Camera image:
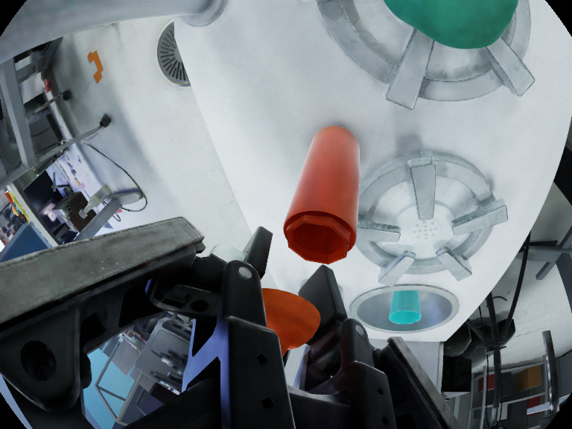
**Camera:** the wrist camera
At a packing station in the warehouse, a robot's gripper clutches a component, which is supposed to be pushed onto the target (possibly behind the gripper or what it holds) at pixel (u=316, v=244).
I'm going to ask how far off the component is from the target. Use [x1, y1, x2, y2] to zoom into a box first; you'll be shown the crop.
[230, 210, 400, 380]
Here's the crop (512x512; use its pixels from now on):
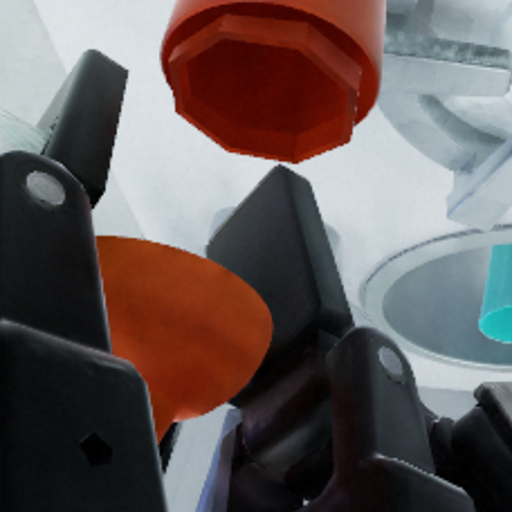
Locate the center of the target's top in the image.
(261, 103)
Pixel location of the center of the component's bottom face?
(139, 314)
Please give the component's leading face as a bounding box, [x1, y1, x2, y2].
[12, 229, 272, 377]
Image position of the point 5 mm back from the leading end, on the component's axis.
(131, 345)
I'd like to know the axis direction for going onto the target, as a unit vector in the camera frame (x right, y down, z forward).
[0.30, -0.66, 0.68]
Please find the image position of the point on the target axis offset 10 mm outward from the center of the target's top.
(245, 157)
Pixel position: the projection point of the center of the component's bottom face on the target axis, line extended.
(198, 305)
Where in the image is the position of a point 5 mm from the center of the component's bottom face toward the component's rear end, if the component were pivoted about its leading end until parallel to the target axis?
(127, 347)
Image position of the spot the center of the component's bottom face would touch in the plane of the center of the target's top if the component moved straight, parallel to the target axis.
(208, 127)
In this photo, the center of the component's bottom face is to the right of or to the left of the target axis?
left
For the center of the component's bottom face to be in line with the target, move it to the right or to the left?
right
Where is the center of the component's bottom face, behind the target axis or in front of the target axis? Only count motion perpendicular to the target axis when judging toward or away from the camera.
behind
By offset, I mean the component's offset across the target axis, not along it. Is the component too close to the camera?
No.
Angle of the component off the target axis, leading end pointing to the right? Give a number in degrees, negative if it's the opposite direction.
-6
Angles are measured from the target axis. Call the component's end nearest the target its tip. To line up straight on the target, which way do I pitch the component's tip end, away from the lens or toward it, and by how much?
Toward the lens, 12°
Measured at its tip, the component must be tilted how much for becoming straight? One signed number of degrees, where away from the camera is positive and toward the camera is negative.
-12°
